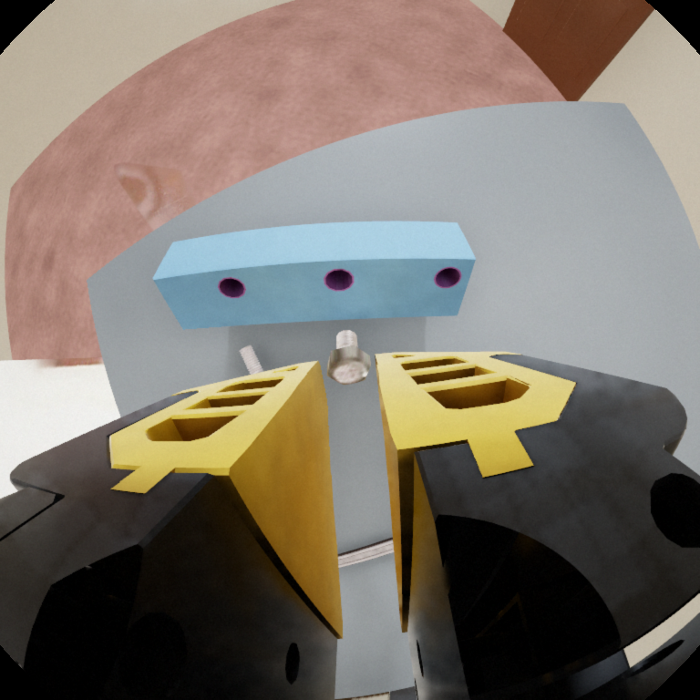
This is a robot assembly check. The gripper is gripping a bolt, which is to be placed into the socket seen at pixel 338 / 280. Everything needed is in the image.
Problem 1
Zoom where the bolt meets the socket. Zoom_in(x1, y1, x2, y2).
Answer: zoom_in(240, 230, 430, 420)
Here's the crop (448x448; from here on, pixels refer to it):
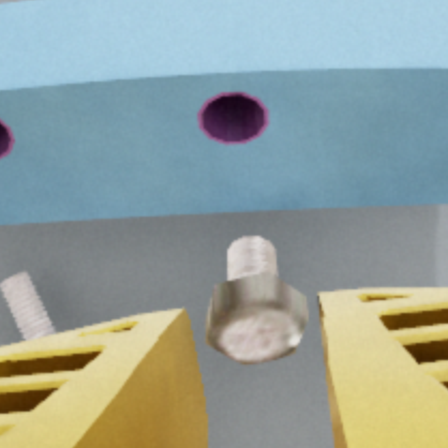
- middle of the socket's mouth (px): [233, 119]
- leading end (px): [251, 255]
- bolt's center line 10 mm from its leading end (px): [255, 315]
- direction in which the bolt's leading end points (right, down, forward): [-0.05, -0.69, 0.72]
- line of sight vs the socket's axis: 41.8 degrees
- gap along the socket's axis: 4.6 mm
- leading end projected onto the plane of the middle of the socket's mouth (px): [250, 225]

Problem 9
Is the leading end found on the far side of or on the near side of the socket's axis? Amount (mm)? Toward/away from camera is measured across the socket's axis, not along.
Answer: 17.8 mm to the far side

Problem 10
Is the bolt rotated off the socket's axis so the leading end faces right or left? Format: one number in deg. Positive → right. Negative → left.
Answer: -0.7

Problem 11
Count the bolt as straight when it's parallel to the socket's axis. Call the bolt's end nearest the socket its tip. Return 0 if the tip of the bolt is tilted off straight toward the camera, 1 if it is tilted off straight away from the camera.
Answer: 1

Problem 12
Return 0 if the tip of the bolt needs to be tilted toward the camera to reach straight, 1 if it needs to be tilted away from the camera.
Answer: 0
